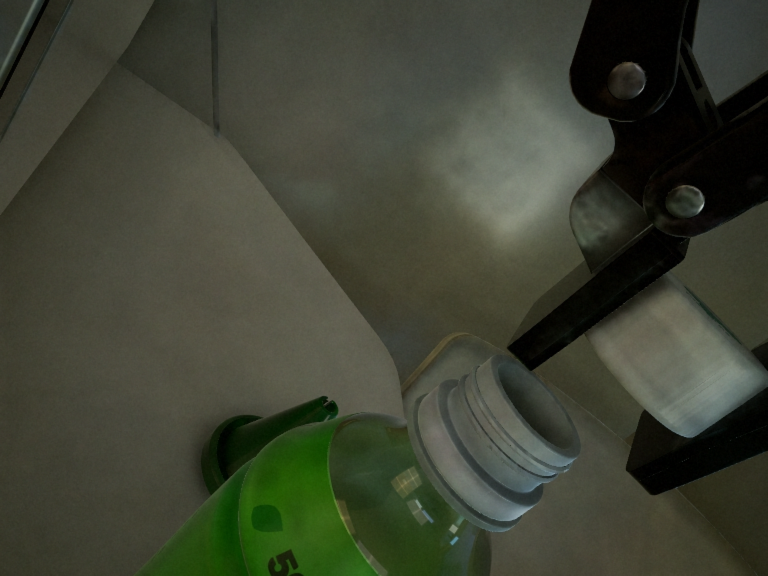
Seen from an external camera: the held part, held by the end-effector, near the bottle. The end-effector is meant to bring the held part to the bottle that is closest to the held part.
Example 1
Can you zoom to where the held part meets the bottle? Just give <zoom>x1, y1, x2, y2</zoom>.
<zoom>388, 196, 768, 576</zoom>
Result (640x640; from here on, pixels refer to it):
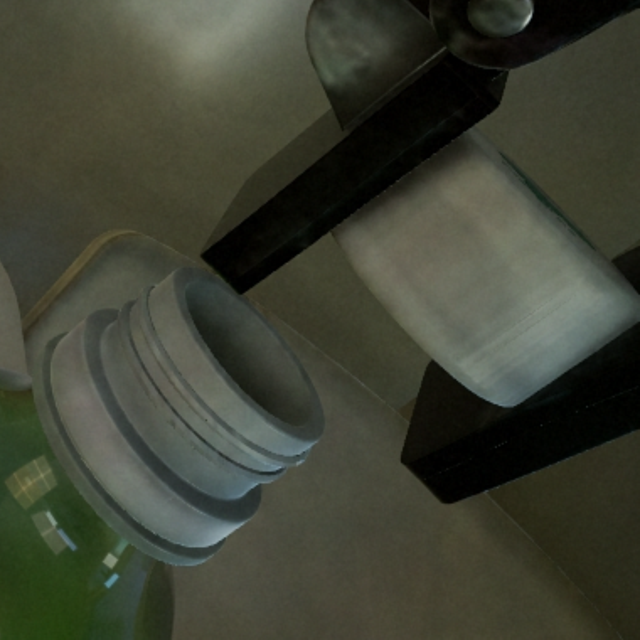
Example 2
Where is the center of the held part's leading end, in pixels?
x=411, y=298
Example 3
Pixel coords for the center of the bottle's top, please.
x=250, y=348
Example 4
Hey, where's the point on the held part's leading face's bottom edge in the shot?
x=511, y=408
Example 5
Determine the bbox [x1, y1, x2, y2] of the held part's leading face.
[315, 197, 510, 412]
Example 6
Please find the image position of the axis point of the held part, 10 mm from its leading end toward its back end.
x=485, y=241
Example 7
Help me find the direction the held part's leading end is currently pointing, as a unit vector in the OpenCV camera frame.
[-0.64, 0.66, 0.38]
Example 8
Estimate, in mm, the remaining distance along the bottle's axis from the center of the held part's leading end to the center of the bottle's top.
17.8 mm
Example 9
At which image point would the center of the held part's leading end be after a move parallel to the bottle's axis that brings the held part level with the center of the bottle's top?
x=291, y=388
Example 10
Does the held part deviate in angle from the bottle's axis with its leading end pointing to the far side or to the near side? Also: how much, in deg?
0°
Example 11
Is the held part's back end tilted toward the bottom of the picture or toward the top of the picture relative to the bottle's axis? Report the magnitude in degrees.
0°
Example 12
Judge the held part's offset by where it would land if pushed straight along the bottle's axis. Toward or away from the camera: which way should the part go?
Toward the camera
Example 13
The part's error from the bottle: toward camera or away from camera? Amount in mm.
Away from camera, 2.3 mm.
